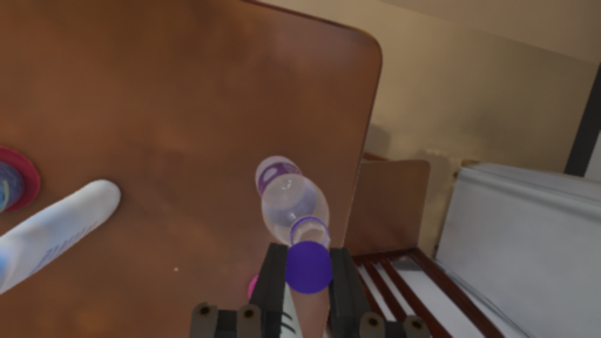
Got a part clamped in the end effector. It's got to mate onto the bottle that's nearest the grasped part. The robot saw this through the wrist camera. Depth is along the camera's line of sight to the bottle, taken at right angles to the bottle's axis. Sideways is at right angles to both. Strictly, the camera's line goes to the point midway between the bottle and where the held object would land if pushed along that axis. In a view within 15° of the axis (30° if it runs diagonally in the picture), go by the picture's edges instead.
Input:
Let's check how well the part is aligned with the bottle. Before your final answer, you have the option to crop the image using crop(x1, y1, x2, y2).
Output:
crop(230, 210, 350, 330)
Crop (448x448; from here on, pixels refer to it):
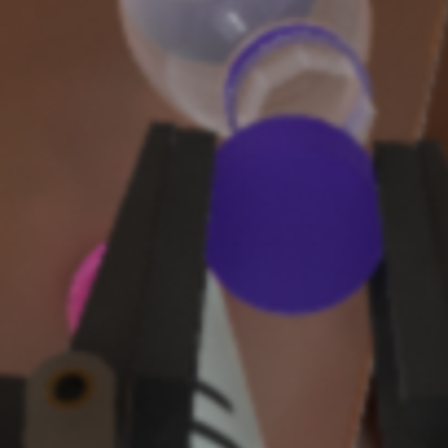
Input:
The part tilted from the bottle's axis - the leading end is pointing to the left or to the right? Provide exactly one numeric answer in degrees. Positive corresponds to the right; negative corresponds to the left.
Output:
12
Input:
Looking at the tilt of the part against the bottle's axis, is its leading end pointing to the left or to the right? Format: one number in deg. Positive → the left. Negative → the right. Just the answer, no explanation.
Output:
-12
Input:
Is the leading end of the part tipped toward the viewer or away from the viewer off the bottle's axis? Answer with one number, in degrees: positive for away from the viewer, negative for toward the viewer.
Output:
6
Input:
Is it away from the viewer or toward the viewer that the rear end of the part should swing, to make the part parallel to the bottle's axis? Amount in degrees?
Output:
Away, 6 deg
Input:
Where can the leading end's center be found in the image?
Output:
(291, 197)
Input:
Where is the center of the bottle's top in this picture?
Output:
(311, 123)
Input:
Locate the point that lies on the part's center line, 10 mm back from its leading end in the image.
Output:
(292, 229)
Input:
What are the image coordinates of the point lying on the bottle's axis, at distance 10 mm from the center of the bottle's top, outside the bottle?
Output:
(324, 148)
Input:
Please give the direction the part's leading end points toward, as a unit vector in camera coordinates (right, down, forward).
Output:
[0.02, -0.21, 0.98]
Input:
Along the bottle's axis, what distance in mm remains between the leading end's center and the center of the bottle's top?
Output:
21.5 mm
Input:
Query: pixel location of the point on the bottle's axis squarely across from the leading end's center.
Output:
(341, 179)
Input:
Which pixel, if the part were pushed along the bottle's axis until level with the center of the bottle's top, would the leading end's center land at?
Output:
(265, 139)
